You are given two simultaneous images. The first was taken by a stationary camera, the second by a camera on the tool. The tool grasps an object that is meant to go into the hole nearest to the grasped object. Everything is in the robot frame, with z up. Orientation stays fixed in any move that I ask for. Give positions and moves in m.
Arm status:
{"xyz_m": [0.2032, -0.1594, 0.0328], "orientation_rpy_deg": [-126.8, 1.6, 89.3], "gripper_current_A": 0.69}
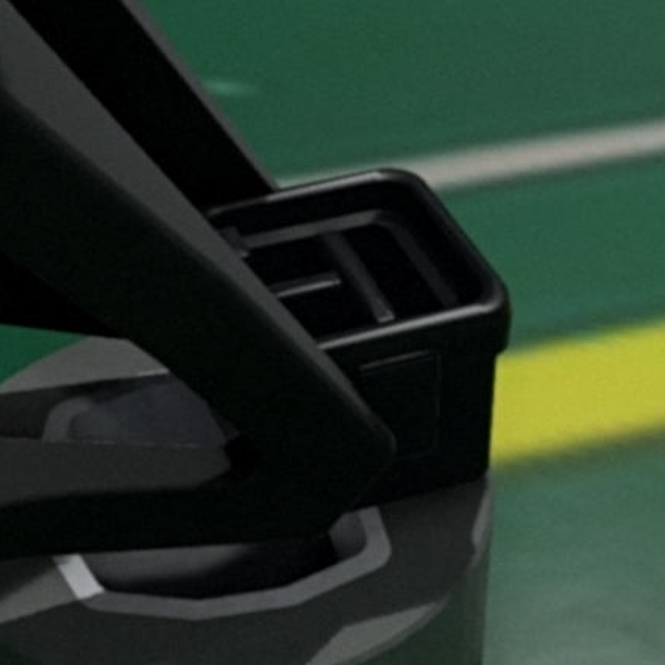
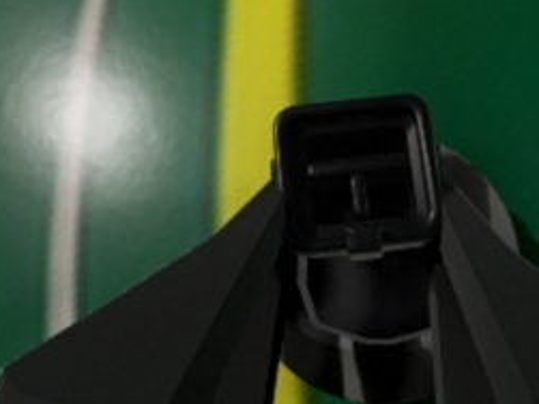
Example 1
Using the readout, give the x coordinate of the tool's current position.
0.2032 m

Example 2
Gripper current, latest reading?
0.69 A

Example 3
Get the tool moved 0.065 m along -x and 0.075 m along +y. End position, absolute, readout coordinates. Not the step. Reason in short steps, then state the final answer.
Now at [0.2032, -0.1594, 0.0328]
Move by [-0.0650, 0.0750, 0.0000]
x: 0.2032 - 0.0650 = 0.1382
y: -0.1594 + 0.0750 = -0.0844
z: 0.0328 + 0.0000 = 0.0328
Answer: [0.1382, -0.0844, 0.0328]
